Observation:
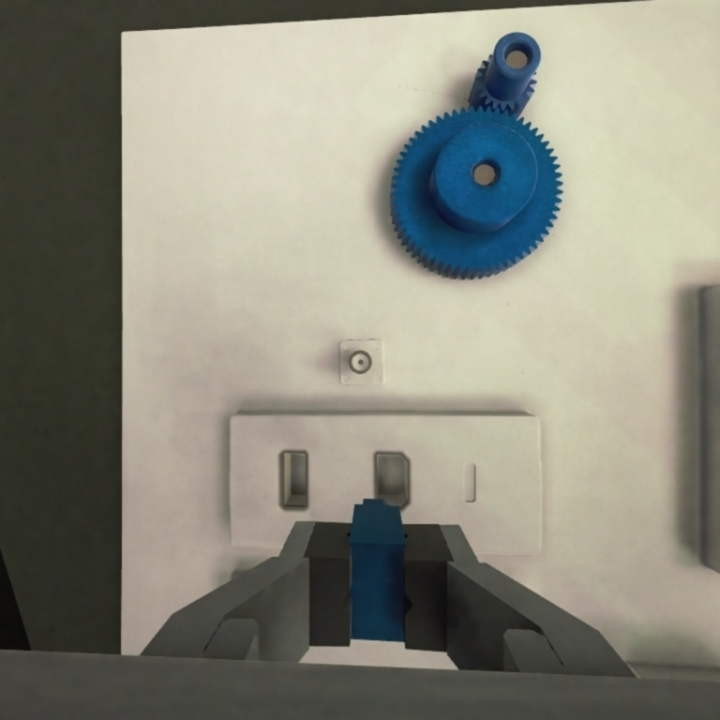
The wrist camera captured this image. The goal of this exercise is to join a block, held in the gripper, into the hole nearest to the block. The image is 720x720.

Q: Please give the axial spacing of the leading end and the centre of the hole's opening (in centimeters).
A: 2.65 cm
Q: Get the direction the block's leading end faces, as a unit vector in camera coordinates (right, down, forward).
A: [0.04, -0.02, 1.00]
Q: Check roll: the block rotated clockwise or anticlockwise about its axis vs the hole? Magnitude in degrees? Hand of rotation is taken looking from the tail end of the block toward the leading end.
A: Clockwise, 1°
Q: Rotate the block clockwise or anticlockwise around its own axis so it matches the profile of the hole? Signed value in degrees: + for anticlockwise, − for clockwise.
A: 1
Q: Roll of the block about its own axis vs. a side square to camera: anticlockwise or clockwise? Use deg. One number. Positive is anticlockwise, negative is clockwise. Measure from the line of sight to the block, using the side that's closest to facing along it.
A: -1
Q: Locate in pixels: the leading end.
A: [376, 527]
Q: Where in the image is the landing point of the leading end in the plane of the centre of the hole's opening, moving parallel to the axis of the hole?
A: [376, 490]
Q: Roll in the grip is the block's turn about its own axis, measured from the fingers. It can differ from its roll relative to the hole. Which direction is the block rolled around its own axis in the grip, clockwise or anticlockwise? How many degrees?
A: 0°
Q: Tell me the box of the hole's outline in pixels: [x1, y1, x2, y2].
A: [377, 454, 408, 508]
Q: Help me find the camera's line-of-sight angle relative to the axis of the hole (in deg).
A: 21°
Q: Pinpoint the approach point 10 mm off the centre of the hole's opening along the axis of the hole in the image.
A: [394, 492]
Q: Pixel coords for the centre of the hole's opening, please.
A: [392, 481]
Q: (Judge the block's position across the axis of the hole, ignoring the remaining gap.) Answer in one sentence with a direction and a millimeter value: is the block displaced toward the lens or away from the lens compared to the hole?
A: It is displaced 3.1 mm away from the lens.
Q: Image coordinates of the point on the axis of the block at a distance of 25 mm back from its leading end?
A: [377, 590]
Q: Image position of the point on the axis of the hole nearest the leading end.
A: [397, 515]
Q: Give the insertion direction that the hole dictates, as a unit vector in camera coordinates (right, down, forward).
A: [0.05, 0.01, 1.00]
